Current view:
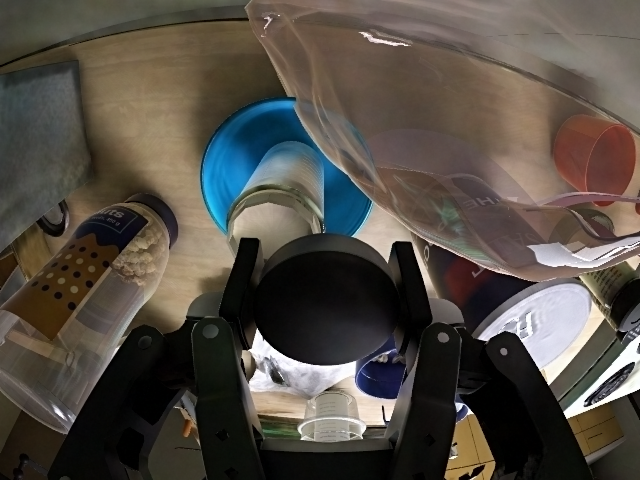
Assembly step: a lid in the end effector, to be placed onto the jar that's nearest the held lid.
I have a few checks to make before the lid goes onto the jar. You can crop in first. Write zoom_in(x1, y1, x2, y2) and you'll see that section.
zoom_in(190, 110, 490, 410)
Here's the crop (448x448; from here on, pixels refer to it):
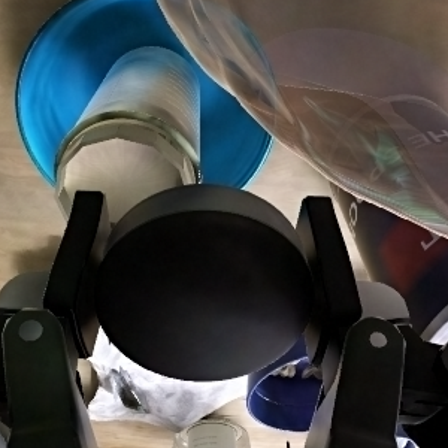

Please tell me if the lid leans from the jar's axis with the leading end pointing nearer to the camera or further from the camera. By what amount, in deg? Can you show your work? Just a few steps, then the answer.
Leading end at [203, 277]
10 mm back along its center line: [203, 302]
If it were straight, that would be at [203, 306]
The difference has a component of 3.6 px nearer to the camera
At about 3.11 px/mm, that's 3.6 / 3.11 = 1.2 mm
Its back end leans asin(1.2 / 10) = 7° that way, so its leading end points further from the camera
Final answer: 7 degrees further

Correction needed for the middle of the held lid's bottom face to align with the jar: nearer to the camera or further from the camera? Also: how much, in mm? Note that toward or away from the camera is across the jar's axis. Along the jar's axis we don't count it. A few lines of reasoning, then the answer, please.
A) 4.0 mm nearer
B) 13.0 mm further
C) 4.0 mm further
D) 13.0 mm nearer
Leading end at [203, 277], jar at [121, 198]
Gap along the axis ≈ 35.5 mm
Pushed straight on, it lands at [203, 198]
Its miss has a component of 11.0 px nearer to the camera
Scale that way ≈ 2.74 px/mm
Offset = 11.0 / 2.74 = 4.0 mm
Final answer: C
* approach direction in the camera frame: [0.02, -0.53, 0.85]
